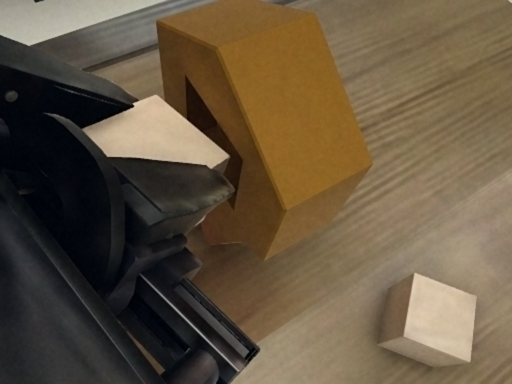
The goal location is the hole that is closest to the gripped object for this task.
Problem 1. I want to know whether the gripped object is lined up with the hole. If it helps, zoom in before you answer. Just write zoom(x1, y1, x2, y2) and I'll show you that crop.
zoom(120, 30, 370, 280)
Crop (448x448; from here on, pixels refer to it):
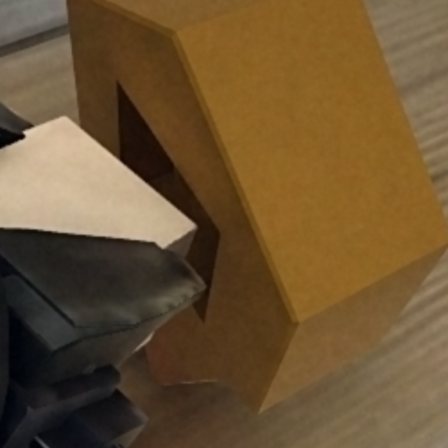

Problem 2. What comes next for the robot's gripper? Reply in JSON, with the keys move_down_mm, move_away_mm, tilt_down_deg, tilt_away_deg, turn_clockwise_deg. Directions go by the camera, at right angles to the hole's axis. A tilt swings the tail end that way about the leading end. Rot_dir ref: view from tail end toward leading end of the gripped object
{"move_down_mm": 0.0, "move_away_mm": -0.1, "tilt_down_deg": -4, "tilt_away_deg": 25, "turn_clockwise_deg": 3}
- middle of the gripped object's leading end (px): (110, 233)
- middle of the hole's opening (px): (163, 210)
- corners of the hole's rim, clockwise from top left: (116, 79), (220, 232), (204, 324), (121, 193)
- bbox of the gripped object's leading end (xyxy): [38, 113, 199, 340]
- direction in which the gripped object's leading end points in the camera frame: [0.58, -0.45, 0.69]
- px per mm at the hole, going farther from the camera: 1.7
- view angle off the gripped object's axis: 53 degrees
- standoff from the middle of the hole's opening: 10 mm
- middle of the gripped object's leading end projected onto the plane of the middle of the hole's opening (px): (163, 210)
